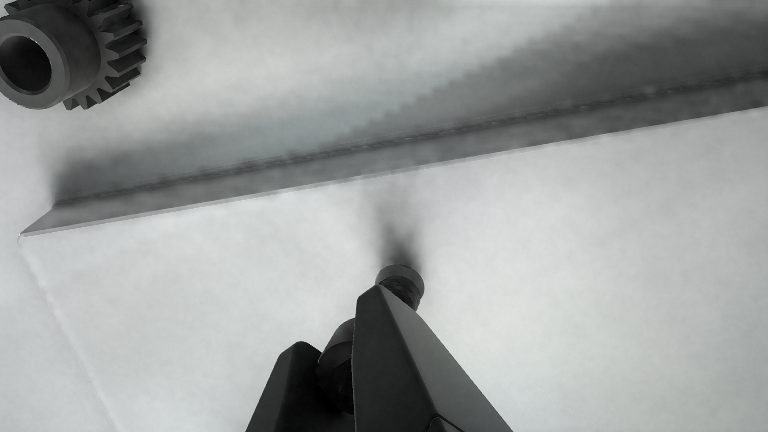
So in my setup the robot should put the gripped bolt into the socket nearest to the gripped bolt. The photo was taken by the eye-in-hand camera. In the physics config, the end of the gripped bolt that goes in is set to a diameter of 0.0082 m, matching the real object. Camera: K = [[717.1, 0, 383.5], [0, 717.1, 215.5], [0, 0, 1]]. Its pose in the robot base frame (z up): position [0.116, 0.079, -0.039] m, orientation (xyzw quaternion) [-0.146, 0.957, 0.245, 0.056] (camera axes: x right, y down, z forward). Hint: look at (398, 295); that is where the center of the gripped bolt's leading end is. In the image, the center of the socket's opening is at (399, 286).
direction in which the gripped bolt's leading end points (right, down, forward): [0.22, -0.33, 0.92]
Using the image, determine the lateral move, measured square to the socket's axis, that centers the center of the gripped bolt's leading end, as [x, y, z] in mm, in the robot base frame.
[0.3, 0.0, 0.0]
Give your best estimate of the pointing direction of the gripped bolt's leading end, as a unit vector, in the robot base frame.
[-0.08, 0.11, -0.99]
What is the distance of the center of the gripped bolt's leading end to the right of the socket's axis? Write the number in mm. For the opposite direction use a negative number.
0
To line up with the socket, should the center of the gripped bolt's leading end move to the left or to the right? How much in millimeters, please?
0 mm
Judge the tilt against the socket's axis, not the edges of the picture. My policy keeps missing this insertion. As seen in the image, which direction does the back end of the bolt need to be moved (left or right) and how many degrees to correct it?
Right, 4 degrees
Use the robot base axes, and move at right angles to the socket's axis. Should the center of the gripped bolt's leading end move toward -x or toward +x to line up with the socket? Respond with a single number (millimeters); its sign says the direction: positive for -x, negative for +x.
0
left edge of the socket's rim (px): (375, 279)
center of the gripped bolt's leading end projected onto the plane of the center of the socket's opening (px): (400, 286)
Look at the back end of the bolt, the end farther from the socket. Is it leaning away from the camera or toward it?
Toward it
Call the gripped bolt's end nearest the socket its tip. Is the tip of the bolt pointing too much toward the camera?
No
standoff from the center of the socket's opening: 3 mm
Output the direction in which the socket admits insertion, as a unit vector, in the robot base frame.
[0.00, 0.00, -1.00]
